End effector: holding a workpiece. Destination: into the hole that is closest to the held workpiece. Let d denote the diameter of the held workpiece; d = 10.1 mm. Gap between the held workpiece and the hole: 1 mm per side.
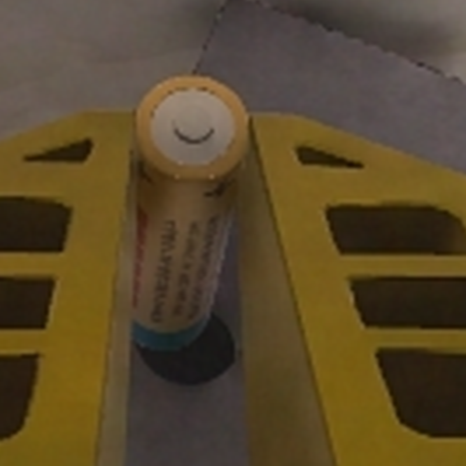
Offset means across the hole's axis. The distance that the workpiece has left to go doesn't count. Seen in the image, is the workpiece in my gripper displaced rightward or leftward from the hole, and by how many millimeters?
Leftward, 3.1 mm

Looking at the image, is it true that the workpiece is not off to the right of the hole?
Yes

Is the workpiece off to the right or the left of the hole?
It's off to the left.

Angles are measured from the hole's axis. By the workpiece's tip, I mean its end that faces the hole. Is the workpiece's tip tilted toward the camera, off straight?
Yes.

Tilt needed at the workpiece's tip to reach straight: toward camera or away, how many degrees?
Away, 3.7°
